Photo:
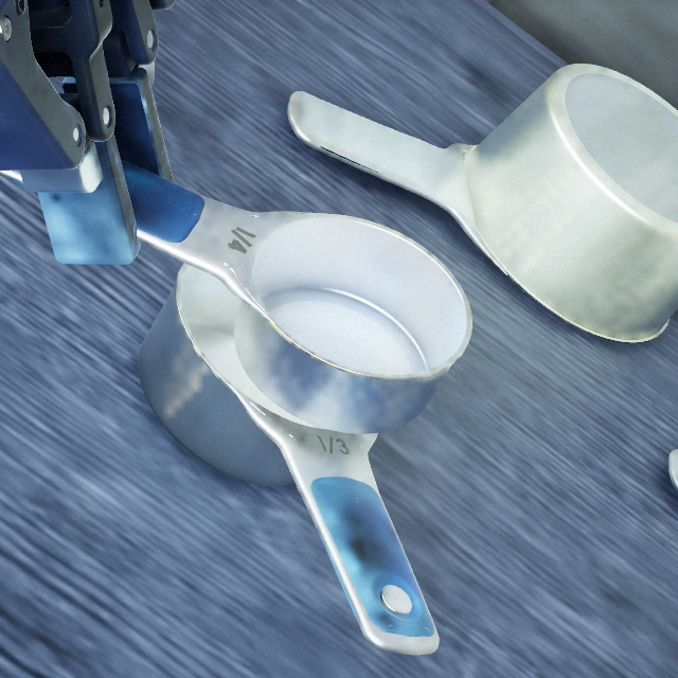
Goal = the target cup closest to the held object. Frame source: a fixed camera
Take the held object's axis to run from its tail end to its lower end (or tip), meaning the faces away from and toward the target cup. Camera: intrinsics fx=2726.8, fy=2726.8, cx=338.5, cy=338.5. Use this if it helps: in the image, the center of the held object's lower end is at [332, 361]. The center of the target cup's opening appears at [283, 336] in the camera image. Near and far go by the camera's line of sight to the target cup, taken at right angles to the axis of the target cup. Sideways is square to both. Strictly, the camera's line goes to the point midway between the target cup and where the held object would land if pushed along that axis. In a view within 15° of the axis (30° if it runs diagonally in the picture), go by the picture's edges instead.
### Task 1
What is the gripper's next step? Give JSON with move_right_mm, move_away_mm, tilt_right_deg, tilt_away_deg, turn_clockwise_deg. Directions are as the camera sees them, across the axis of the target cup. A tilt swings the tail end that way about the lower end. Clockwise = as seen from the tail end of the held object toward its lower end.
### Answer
{"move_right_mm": -14.1, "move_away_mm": 6.7, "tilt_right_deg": 12, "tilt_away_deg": 8, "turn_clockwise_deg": 0}

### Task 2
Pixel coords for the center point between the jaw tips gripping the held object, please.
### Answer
[117, 224]

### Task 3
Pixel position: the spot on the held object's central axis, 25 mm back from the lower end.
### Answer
[361, 293]

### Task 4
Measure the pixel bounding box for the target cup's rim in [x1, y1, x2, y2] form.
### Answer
[181, 248, 382, 428]

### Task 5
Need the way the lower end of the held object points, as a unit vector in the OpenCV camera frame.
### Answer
[-0.30, 0.70, 0.64]

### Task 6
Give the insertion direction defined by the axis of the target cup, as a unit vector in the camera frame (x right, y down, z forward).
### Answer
[-0.53, 0.64, 0.55]

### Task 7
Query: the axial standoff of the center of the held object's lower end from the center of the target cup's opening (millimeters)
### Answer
8.2 mm

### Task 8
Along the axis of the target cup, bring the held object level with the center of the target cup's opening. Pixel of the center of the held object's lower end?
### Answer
[316, 381]
